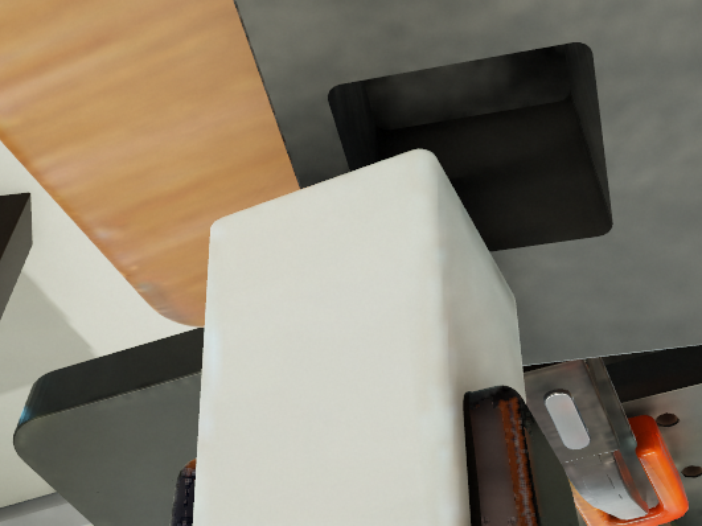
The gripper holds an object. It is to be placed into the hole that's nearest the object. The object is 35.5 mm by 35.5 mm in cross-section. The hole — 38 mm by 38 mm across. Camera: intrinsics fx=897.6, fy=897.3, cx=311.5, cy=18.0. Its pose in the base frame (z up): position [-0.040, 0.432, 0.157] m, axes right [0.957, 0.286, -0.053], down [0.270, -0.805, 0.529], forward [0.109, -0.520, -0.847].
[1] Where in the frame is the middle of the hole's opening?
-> (475, 164)
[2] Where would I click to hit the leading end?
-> (366, 260)
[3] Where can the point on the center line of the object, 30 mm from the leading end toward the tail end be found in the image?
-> (370, 446)
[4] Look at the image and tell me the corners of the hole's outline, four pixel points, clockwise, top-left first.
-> (323, 87), (591, 39), (614, 234), (380, 267)
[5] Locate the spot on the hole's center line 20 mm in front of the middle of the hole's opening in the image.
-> (490, 264)
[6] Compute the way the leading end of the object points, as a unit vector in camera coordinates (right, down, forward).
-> [0.03, -0.54, 0.84]
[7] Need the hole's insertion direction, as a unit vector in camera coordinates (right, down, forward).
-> [0.05, -0.53, 0.85]
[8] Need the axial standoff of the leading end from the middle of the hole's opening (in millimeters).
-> 9.1 mm
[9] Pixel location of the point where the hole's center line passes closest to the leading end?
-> (482, 206)
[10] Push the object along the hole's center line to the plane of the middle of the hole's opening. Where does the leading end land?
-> (366, 217)
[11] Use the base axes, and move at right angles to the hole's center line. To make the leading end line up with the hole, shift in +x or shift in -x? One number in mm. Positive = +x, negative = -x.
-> 12.1
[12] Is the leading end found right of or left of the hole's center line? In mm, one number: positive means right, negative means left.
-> -17.5
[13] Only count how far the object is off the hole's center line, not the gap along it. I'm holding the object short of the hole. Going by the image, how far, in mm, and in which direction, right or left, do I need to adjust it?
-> 17.5 mm, right
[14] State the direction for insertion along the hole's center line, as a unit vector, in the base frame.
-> [0.00, 0.00, -1.00]
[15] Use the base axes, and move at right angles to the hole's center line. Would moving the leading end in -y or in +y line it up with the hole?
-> +y
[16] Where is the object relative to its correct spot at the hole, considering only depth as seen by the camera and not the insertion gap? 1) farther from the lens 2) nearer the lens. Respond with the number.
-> 1
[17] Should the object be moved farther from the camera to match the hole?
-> No
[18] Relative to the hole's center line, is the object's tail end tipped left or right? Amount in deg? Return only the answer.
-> Right, 1°
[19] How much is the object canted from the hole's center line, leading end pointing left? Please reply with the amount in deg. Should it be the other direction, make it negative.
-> 1
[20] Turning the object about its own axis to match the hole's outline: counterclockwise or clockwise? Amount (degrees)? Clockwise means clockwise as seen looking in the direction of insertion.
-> Clockwise, 12°
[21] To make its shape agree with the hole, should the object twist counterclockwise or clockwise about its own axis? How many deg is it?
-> Clockwise, 12°
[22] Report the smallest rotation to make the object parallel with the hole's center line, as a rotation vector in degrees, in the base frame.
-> [0, -1, 0]
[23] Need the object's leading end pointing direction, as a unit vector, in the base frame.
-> [-0.02, 0.00, -1.00]
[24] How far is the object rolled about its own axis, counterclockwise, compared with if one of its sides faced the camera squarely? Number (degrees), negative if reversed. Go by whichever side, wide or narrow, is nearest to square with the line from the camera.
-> 24
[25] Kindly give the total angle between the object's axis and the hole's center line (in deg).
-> 1°
